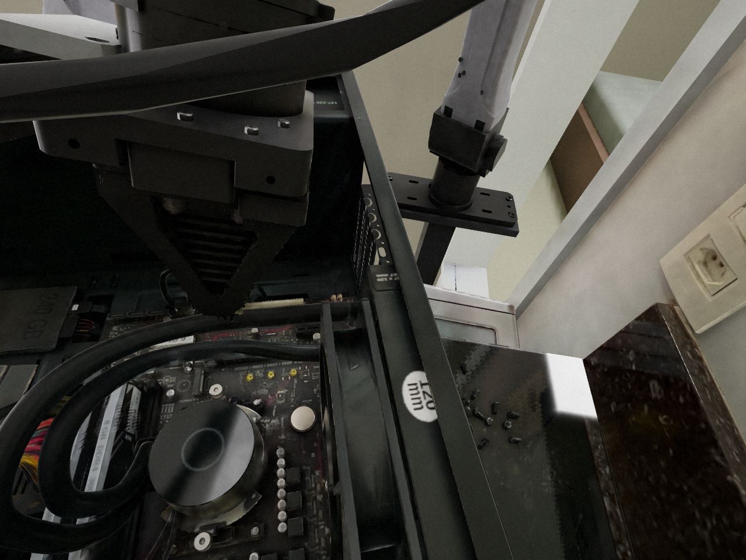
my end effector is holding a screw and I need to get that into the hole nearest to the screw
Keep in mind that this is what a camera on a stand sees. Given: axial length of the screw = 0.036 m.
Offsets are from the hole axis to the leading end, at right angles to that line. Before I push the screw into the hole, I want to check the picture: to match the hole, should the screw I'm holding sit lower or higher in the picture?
lower

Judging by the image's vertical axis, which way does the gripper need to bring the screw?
Down

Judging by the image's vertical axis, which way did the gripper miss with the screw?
Up
